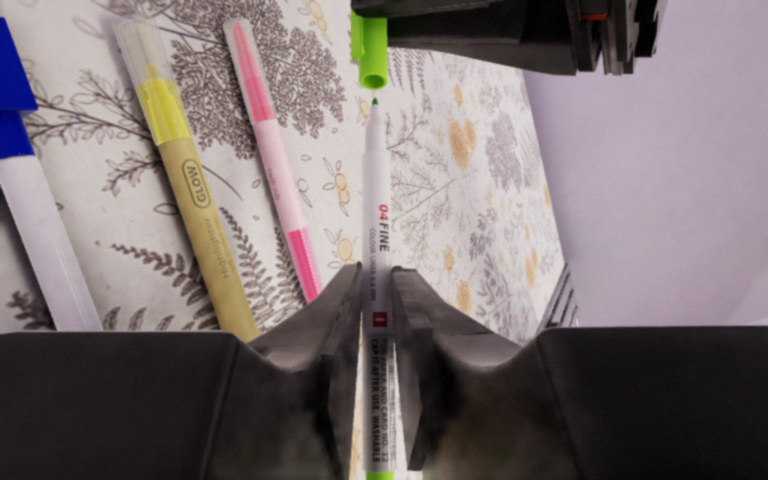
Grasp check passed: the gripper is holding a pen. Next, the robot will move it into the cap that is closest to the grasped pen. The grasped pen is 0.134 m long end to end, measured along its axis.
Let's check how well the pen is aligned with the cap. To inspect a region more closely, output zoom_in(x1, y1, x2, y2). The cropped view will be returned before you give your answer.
zoom_in(310, 30, 460, 180)
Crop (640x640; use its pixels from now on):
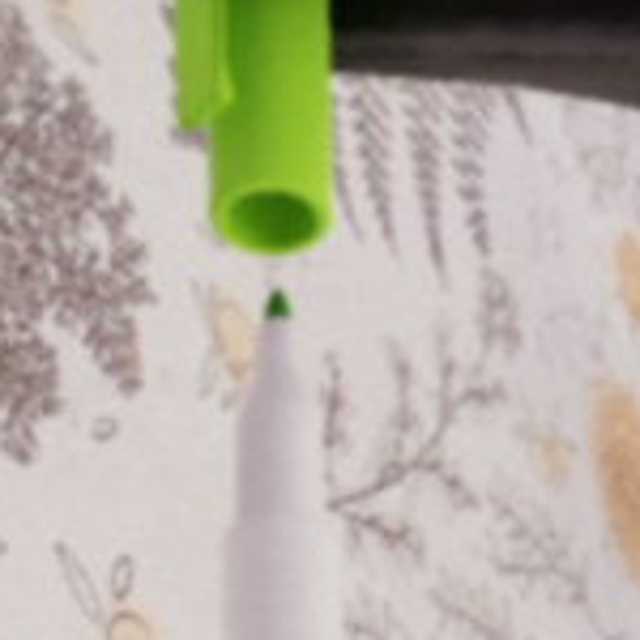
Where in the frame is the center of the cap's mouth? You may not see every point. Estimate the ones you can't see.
[270, 220]
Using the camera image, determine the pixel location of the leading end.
[277, 290]
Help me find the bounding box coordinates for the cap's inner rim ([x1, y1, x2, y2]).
[224, 191, 316, 247]
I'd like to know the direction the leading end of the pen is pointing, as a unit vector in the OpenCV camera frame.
[-0.02, -0.97, 0.26]
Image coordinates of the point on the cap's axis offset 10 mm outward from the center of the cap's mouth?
[271, 318]
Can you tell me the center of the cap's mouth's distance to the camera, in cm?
18.4 cm
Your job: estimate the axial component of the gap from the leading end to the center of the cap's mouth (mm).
9.4
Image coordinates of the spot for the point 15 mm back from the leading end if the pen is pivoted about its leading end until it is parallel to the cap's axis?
[279, 446]
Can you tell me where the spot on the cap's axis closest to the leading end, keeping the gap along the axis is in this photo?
[271, 312]
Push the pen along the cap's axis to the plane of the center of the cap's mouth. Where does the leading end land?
[276, 197]
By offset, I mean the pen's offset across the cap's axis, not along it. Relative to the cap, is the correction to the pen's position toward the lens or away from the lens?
Away from the lens
